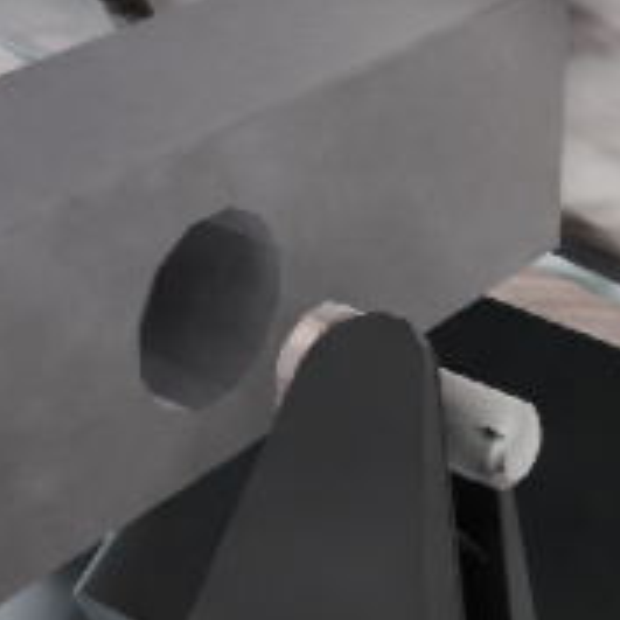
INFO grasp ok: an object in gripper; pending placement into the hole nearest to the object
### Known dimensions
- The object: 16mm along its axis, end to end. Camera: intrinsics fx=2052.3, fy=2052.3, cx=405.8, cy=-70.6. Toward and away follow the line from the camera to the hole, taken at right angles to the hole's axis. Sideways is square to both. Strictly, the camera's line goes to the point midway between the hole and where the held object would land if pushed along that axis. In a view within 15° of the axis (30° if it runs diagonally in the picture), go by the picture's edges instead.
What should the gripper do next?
It's lined up and straight, so guide it straight in.
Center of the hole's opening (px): x=212, y=310
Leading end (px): x=298, y=356
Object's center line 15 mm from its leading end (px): x=509, y=445
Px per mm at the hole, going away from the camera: 9.8
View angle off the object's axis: 56°
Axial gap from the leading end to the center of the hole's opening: 8.5 mm
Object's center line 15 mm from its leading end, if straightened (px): x=508, y=442
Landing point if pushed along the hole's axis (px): x=193, y=313
